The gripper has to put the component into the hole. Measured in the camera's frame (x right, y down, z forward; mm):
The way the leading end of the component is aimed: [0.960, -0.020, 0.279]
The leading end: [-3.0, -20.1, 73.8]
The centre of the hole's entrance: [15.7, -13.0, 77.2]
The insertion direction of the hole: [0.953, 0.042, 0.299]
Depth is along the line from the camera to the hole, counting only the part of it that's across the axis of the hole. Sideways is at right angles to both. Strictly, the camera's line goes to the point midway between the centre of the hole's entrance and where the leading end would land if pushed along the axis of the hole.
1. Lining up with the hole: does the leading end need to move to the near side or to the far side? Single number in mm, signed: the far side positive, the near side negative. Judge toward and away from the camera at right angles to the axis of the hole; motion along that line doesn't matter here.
-3.8

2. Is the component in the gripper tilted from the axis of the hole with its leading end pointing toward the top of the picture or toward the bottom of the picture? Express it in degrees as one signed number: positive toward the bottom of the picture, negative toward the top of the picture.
-4

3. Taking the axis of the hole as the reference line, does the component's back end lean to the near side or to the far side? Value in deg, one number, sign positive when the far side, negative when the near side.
0

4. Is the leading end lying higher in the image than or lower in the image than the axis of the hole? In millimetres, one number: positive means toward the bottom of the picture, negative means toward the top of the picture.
-5.6
